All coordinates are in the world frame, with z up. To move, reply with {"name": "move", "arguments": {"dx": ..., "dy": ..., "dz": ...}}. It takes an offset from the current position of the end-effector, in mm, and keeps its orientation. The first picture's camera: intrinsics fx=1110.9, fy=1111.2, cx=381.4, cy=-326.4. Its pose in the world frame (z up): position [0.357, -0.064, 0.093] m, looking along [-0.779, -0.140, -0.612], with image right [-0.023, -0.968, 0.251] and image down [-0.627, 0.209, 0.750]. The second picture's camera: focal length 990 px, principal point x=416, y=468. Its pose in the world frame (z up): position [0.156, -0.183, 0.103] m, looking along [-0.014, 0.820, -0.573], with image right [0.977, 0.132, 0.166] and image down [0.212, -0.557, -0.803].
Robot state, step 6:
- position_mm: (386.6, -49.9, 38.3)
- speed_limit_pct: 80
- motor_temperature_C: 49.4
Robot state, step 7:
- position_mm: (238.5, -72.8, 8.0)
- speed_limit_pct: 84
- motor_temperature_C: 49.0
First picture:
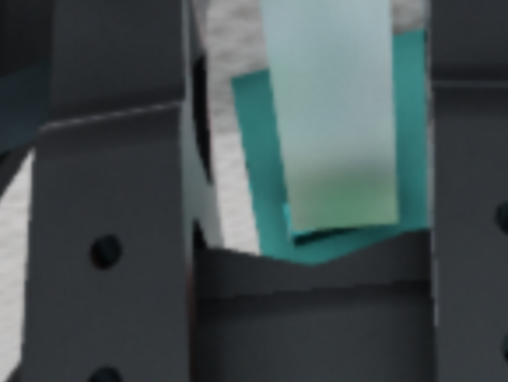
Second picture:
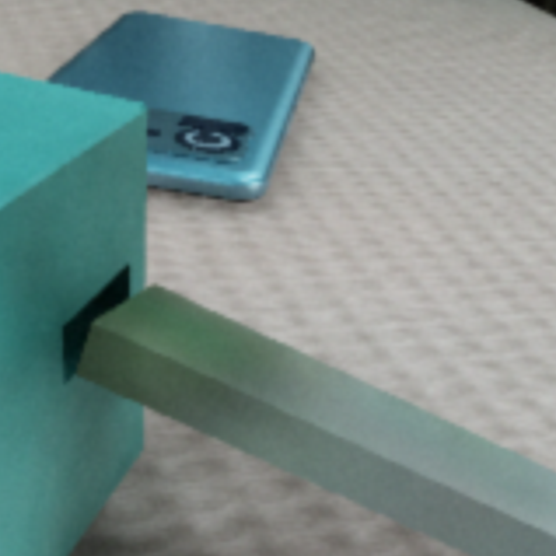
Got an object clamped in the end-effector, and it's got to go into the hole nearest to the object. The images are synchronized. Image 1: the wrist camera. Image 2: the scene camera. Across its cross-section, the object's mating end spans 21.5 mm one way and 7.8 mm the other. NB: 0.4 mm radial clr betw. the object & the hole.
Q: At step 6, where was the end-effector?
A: (386.6, -49.9, 38.3)

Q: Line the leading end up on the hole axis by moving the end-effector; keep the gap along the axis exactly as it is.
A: {"name": "move", "arguments": {"dx": 0.0, "dy": 1.1, "dz": -0.4}}
